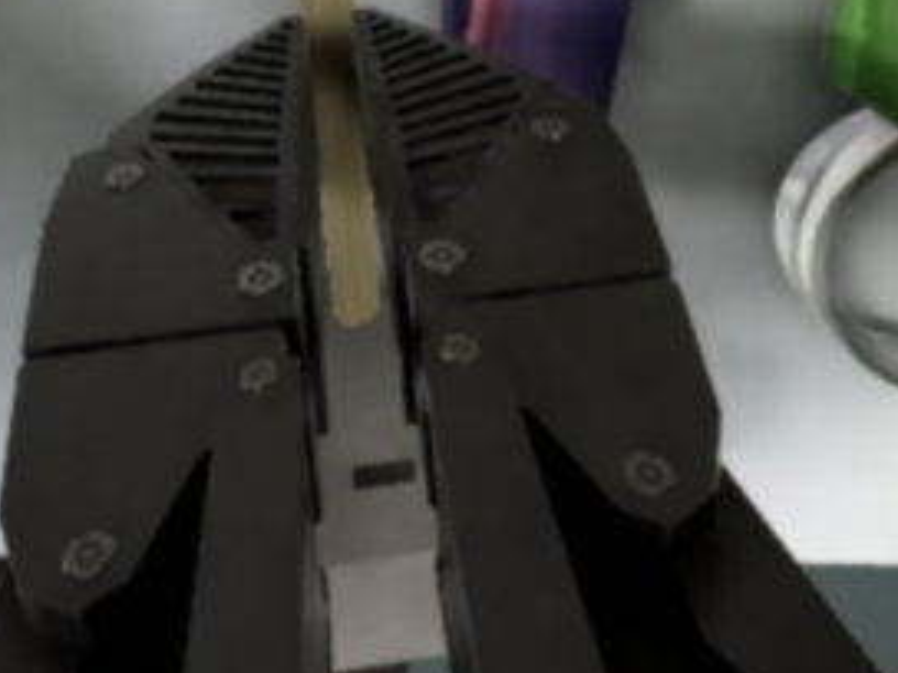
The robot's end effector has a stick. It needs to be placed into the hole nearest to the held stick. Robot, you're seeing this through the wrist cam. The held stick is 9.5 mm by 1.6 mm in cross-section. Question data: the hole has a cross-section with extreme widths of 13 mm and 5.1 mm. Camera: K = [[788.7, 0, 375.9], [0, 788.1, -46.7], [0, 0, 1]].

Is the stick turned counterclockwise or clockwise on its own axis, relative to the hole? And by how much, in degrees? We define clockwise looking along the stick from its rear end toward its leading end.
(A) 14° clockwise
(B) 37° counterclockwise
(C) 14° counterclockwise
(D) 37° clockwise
C

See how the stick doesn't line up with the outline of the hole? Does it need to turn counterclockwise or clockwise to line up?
clockwise

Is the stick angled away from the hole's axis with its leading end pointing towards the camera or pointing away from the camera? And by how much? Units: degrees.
Away, 1°

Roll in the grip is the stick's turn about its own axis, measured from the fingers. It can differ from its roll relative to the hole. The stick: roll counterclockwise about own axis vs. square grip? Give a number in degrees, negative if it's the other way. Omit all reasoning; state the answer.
14

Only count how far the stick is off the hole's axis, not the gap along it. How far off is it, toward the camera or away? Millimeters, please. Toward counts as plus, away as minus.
-8.2 mm

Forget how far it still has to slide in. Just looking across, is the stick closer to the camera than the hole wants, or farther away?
farther away

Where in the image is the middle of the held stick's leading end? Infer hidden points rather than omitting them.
[358, 321]

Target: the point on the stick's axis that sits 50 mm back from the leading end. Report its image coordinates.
[337, 102]

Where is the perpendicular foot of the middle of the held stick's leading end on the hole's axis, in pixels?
[370, 351]

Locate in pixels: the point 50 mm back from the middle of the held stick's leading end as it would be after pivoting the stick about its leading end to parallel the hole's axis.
[332, 101]

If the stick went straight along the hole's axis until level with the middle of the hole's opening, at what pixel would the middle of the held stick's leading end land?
[372, 440]

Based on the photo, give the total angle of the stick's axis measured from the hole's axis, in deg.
1°
